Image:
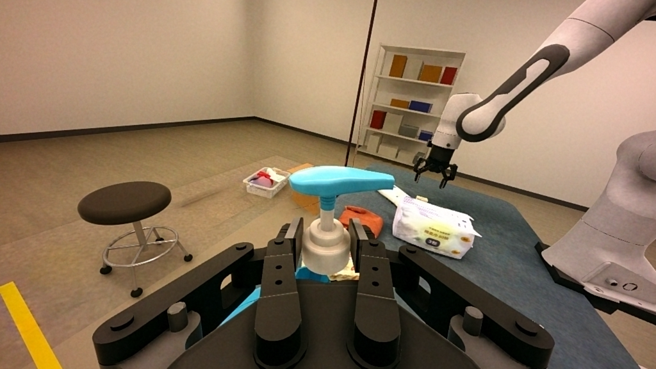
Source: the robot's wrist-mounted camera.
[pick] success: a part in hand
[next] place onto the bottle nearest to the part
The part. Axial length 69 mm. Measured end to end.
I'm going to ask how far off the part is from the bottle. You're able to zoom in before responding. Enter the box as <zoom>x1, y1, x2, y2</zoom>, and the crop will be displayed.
<zoom>220, 120, 450, 350</zoom>
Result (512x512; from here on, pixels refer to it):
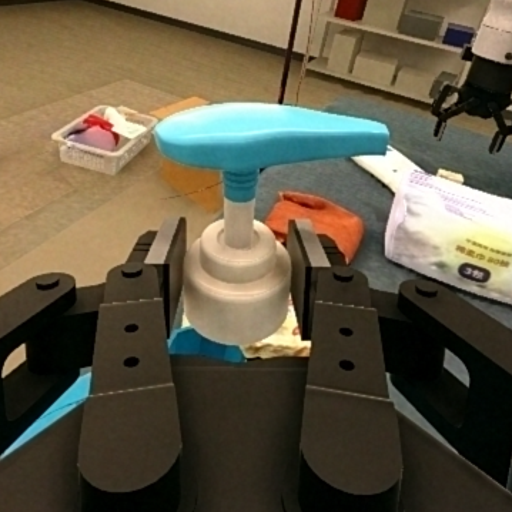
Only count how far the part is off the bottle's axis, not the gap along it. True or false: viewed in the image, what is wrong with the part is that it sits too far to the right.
True
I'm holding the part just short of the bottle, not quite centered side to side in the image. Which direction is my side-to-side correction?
Leftward.
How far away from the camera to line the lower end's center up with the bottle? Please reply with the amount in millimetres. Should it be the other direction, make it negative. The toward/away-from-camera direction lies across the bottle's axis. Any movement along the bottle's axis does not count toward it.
-5
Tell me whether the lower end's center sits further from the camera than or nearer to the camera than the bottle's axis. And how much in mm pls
Further, 5 mm
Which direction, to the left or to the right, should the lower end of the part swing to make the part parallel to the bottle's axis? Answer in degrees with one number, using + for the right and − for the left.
-7
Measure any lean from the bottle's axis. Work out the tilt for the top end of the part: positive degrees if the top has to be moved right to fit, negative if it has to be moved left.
+7°
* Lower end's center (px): (236, 301)
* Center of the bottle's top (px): (203, 356)
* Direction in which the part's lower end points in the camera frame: [-0.03, 0.90, 0.43]
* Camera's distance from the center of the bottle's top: 17.7 cm
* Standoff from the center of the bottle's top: 23 mm
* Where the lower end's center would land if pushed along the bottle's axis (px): (226, 348)
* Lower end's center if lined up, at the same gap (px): (211, 308)
